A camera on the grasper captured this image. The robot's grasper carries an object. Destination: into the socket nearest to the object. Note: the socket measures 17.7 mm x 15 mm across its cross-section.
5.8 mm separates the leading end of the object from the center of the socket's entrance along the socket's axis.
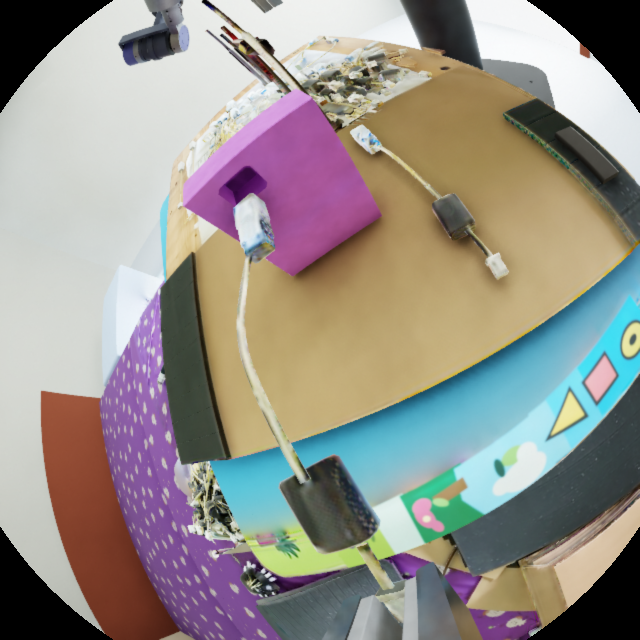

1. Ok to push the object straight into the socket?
No. Move the object 6 mm closer to the camera. Then push it straight in.
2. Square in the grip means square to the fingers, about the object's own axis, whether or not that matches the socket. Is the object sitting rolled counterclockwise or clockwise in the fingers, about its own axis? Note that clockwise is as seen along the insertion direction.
Counterclockwise
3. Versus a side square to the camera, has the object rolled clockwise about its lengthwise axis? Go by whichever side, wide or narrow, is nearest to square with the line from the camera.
No
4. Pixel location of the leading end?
[248, 205]
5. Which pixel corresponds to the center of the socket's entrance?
[243, 187]
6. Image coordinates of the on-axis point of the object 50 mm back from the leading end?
[277, 298]
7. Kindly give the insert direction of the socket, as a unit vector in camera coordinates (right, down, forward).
[-0.36, -0.83, 0.43]
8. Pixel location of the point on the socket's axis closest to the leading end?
[245, 194]
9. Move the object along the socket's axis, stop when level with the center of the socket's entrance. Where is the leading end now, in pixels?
[246, 198]
